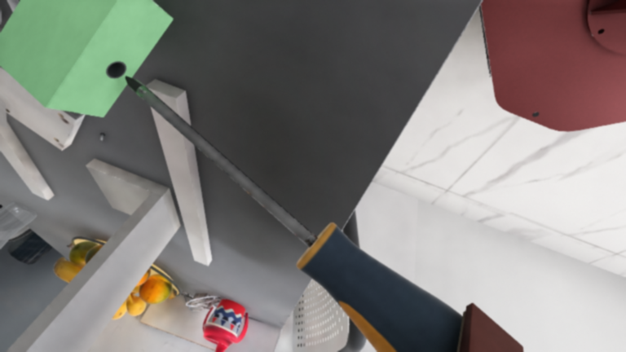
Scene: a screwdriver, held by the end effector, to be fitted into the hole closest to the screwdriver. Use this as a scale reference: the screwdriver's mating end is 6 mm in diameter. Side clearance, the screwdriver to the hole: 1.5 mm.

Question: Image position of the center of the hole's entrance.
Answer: (116, 70)
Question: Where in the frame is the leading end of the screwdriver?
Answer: (126, 76)
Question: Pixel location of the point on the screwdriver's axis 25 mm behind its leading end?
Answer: (159, 106)
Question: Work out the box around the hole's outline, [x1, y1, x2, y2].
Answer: [107, 62, 124, 77]
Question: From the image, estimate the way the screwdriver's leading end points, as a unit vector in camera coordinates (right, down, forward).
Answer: [-0.76, -0.64, 0.11]
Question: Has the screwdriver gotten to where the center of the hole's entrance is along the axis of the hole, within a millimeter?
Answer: no
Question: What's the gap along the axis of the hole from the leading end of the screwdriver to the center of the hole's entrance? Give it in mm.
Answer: 6.3 mm
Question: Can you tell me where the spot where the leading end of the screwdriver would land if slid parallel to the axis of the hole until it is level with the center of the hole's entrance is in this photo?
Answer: (117, 69)
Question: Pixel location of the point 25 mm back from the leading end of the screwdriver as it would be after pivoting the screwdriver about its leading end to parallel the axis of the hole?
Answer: (160, 107)
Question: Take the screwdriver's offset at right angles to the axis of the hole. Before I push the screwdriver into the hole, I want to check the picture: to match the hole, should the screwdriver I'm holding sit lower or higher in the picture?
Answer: lower
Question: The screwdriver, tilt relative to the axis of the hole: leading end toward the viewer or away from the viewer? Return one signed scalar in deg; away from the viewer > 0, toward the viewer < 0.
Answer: 4
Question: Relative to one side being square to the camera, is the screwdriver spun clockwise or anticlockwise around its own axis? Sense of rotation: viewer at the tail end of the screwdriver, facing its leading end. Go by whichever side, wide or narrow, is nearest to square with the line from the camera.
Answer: anticlockwise
